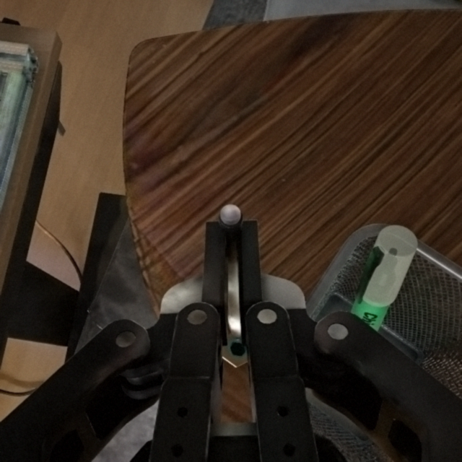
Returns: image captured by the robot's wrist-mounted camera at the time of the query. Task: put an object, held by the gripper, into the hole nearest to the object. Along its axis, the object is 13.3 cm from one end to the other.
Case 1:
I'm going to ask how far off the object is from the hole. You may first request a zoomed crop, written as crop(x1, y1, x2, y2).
crop(190, 280, 290, 380)
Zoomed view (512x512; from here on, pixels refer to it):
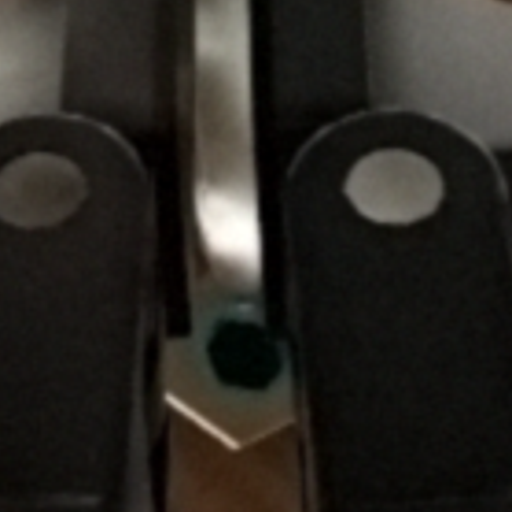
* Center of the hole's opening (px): [248, 347]
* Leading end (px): [243, 298]
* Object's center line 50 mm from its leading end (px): [233, 130]
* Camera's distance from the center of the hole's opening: 28.6 cm
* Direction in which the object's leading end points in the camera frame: [0.03, 0.48, 0.88]
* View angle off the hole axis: 3°
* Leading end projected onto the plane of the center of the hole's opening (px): [243, 298]
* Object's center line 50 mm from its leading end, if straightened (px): [253, 264]

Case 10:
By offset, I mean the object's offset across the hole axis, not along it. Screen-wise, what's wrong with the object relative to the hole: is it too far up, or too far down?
It's too far up on the screen.

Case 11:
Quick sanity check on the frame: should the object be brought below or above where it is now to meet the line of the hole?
Below

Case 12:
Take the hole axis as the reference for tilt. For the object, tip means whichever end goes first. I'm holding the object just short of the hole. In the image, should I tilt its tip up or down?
Up

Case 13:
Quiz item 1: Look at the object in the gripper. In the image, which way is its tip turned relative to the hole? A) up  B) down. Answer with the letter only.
B

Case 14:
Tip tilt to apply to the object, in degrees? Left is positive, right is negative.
+2°

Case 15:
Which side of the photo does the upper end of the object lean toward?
The left.
